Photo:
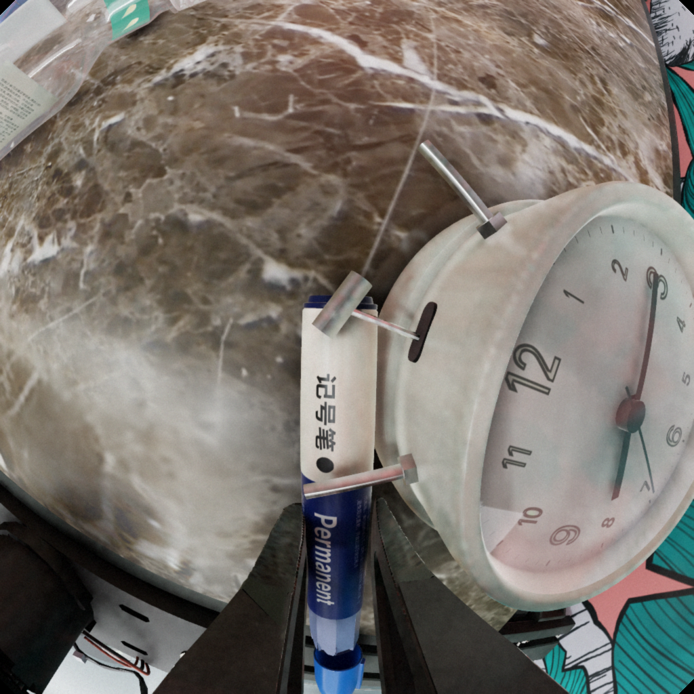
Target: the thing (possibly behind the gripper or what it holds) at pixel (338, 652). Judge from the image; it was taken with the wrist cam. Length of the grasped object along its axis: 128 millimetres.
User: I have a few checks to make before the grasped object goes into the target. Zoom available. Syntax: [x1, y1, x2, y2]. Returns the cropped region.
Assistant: [220, 500, 410, 690]
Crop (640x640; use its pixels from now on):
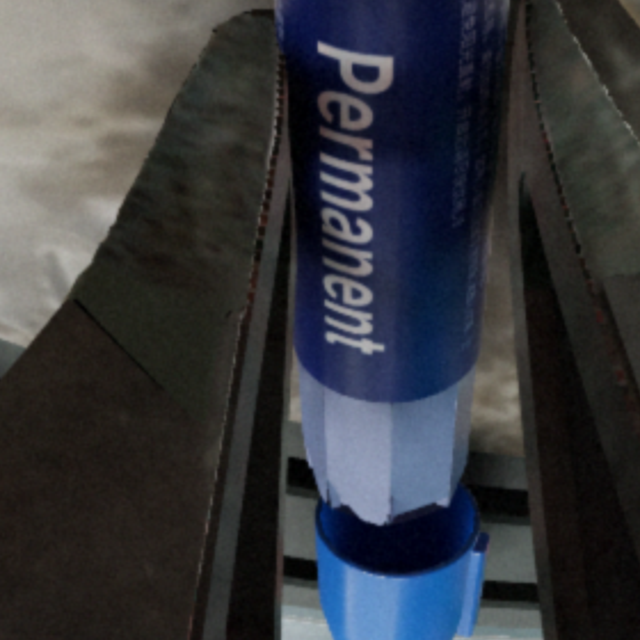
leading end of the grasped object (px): (387, 466)
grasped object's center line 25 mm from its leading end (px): (388, 349)
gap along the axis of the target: 14 mm
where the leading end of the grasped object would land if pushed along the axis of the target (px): (385, 524)
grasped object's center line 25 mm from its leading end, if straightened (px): (391, 339)
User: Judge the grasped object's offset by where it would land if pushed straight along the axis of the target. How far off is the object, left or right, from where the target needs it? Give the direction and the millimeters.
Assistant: 1 mm left
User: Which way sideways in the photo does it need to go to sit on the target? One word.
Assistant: right
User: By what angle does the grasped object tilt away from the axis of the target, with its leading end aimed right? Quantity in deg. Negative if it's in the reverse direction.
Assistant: 1
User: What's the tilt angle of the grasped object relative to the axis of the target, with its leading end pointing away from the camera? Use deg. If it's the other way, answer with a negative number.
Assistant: 3
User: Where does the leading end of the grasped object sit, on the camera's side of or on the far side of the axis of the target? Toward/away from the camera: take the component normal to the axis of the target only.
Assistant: camera's side
